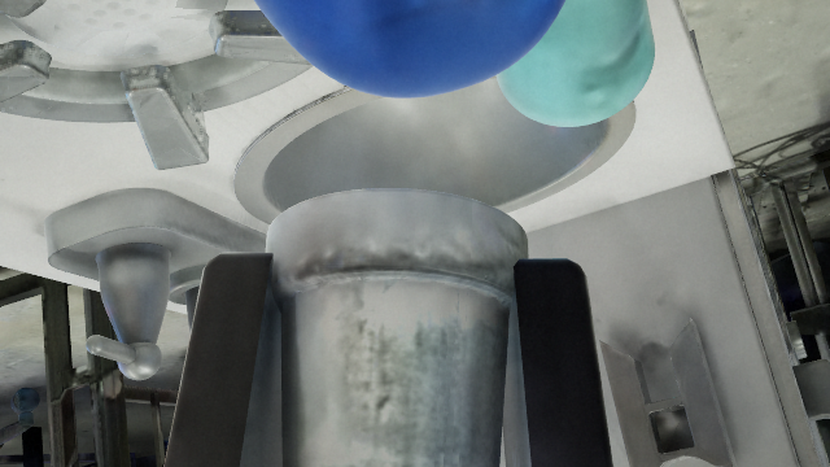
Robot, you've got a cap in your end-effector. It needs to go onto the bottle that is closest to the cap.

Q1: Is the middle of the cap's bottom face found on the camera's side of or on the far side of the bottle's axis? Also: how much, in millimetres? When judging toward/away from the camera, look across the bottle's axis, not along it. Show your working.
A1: Leading end at x=397, y=240, bottle at x=437, y=57
Gap along the axis ≈ 18.2 mm
Pushed straight on, it lands at x=367, y=77
Its miss has a component of 6.4 px away from the camera
Scale that way ≈ 4.69 px/mm
Offset = 6.4 / 4.69 = 1.4 mm
Answer: 1.4 mm to the far side

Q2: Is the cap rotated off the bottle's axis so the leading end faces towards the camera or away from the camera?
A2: away

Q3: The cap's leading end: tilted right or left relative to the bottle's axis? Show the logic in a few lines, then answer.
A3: Leading end at x=397, y=240
20 mm back along its center line: x=392, y=445
If it were straight, that would be at x=435, y=443
The difference has a component of 42.4 px left
At about 10.97 px/mm, that's 42.4 / 10.97 = 3.9 mm
Its tail end leans asin(3.9 / 20) = 11° that way, so its leading end points right
Answer: right

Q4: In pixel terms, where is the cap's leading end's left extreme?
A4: x=270, y=242

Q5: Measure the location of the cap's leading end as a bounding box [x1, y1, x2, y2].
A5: [267, 185, 527, 282]

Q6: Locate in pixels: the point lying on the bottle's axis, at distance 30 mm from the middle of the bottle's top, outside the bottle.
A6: x=497, y=337

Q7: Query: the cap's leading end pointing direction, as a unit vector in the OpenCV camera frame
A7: [0.02, -0.93, 0.38]

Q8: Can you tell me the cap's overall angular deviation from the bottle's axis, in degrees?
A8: 12
